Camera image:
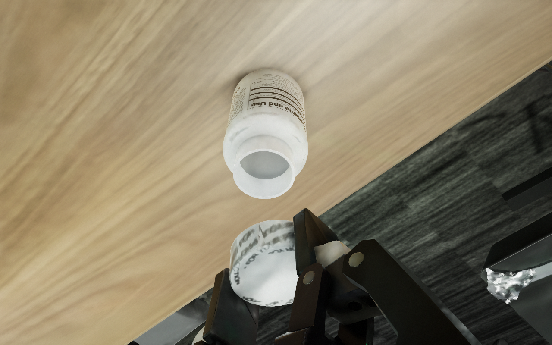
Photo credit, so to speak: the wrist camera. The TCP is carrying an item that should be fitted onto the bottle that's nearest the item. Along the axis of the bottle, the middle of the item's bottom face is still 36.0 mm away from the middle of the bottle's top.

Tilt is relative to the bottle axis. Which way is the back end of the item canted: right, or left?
It's canted right.
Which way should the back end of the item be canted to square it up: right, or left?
It should be canted left.
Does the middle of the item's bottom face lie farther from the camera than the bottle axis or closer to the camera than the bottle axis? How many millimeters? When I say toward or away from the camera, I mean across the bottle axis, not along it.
15 mm farther
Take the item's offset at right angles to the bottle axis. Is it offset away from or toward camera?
Away
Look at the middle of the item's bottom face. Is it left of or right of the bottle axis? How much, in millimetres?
6 mm right
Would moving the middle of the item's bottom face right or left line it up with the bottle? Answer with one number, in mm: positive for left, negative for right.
6
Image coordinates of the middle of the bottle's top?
(264, 175)
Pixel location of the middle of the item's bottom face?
(273, 249)
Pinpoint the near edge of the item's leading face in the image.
(275, 217)
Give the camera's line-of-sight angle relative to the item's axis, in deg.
46.8
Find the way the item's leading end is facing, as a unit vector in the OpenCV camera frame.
[-0.10, -0.59, 0.80]
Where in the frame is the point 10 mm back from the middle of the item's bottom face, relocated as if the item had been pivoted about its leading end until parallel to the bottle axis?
(273, 266)
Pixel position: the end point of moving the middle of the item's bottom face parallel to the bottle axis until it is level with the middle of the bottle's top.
(274, 198)
